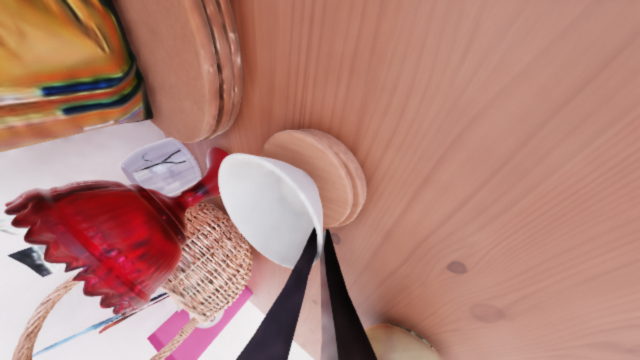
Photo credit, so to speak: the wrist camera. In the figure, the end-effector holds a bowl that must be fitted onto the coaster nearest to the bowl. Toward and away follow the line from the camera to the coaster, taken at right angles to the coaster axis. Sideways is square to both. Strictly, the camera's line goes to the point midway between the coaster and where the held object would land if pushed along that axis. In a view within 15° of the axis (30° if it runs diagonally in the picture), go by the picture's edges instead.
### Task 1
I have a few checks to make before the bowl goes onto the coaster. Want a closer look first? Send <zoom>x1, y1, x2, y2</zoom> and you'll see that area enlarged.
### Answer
<zoom>230, 100, 410, 280</zoom>
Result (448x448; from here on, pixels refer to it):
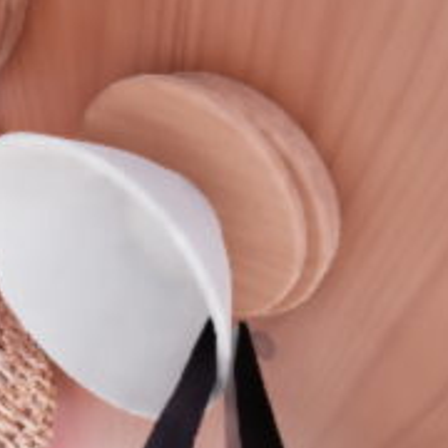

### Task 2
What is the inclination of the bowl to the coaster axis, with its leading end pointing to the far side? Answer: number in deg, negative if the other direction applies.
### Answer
4

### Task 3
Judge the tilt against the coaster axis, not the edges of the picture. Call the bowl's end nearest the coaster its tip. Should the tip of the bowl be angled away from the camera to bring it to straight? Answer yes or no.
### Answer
no

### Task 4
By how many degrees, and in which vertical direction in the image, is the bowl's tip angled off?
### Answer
2° down

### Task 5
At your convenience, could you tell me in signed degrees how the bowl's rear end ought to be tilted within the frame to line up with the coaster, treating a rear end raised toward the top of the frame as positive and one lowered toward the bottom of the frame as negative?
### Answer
-2°

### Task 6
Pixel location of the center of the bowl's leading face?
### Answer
(169, 223)

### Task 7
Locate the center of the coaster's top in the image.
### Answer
(174, 212)

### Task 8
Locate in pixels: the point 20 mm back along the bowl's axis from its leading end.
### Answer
(128, 256)

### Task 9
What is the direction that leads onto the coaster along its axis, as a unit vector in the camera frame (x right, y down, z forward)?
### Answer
[0.53, -0.50, 0.69]

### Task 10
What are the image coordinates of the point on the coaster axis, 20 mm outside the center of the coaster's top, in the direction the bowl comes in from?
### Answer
(134, 247)

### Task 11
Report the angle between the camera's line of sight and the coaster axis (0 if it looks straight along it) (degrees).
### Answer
52

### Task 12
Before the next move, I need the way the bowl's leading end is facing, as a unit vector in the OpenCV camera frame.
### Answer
[0.51, -0.44, 0.74]

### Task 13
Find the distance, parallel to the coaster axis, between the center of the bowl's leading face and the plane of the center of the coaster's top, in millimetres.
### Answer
3.3 mm

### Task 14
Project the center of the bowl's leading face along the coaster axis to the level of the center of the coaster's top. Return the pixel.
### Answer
(175, 217)

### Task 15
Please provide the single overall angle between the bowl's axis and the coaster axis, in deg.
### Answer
5
